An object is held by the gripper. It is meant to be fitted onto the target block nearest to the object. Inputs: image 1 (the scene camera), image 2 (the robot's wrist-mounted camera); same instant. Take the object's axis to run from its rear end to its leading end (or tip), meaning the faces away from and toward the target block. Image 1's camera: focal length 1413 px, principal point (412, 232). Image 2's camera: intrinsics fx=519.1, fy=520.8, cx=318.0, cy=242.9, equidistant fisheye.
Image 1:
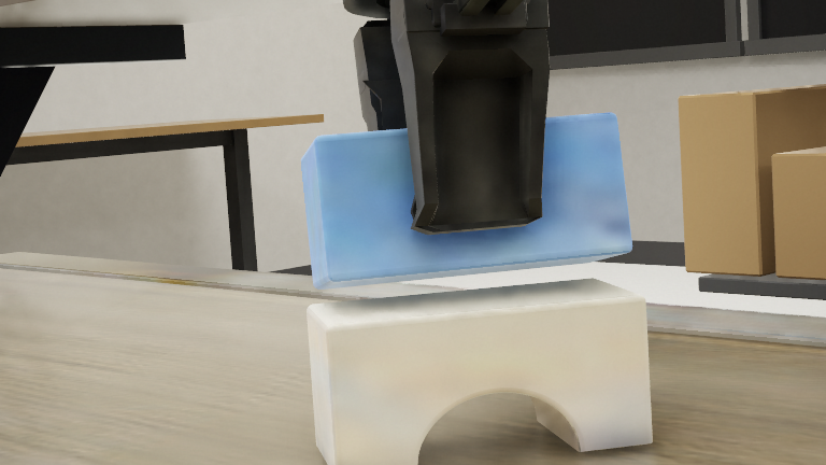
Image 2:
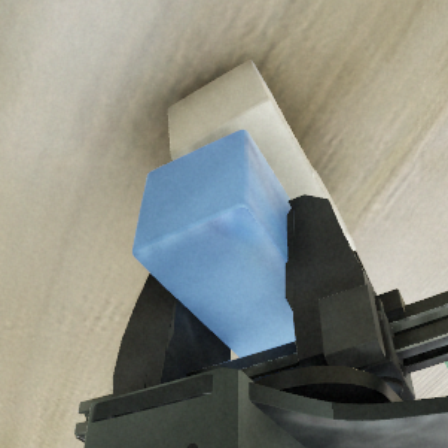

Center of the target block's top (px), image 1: (471, 299)
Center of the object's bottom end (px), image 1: (469, 271)
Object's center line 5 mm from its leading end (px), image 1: (467, 247)
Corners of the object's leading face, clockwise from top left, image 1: (312, 290), (329, 282), (636, 251), (592, 262)
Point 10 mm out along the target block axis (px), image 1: (468, 248)
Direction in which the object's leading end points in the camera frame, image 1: [0.11, 0.99, -0.08]
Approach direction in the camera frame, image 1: [0.06, 0.99, 0.10]
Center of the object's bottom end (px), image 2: (251, 227)
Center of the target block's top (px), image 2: (274, 209)
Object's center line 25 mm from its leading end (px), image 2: (253, 300)
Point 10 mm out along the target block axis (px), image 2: (282, 231)
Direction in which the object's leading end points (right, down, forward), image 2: [-0.11, -0.72, 0.69]
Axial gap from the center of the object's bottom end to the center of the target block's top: 4.4 mm
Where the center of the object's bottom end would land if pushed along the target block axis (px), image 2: (248, 218)
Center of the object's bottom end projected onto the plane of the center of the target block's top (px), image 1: (471, 293)

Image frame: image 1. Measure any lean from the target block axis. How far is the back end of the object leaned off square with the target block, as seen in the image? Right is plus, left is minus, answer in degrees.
-3°

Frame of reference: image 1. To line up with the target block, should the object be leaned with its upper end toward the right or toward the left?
Its upper end should be leaned toward the right.

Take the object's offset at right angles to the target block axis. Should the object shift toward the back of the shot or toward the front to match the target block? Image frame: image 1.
Toward the front

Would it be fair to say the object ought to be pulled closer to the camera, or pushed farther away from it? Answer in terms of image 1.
pulled

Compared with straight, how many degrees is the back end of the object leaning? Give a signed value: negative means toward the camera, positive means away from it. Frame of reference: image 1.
+10°

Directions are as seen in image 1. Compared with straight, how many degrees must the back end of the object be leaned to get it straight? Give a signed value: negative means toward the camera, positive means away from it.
-10°

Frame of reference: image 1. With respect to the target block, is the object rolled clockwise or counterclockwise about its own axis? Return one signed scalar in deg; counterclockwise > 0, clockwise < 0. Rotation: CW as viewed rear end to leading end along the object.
0
